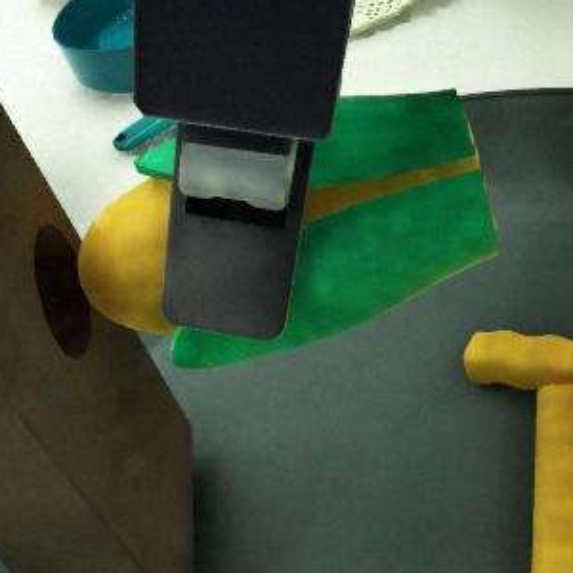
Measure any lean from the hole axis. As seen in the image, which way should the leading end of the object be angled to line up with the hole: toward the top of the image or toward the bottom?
top

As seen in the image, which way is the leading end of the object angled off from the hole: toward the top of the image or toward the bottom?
bottom

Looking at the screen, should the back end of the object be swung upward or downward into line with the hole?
downward

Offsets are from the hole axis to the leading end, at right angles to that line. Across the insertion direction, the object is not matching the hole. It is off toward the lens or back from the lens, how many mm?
Back from the lens, 3.8 mm.

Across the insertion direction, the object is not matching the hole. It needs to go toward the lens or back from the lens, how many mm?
Toward the lens, 3.8 mm.

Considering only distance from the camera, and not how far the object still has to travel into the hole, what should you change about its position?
Move it closer to the camera

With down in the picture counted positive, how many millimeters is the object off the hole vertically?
-0.9 mm

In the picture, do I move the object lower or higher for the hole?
Move it lower in the picture.

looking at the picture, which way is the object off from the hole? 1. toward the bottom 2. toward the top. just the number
2
